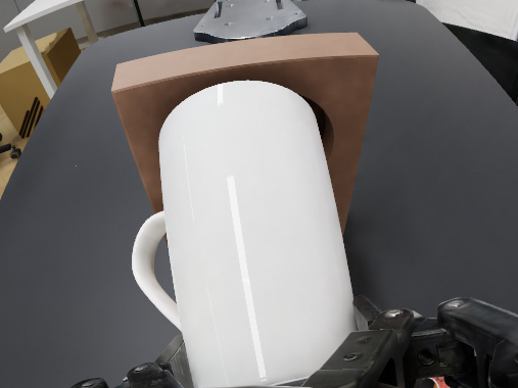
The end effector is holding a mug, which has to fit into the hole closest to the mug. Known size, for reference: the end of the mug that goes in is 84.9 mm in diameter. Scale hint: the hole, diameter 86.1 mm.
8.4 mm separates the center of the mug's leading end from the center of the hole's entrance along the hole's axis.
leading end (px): (238, 139)
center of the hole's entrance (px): (264, 153)
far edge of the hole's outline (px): (277, 198)
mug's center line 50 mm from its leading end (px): (251, 219)
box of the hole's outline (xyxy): [191, 91, 333, 203]
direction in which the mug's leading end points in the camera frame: [-0.18, -0.92, 0.34]
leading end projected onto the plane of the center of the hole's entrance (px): (236, 130)
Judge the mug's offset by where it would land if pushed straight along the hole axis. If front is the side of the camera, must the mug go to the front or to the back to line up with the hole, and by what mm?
To the back, 22 mm.
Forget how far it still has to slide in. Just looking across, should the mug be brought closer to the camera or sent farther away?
farther away
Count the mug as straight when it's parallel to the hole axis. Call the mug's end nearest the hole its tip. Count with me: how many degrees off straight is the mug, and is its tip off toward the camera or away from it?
10 degrees, toward the camera.
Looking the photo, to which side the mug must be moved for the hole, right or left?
Right
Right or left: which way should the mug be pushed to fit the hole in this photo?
It should be pushed to the right.
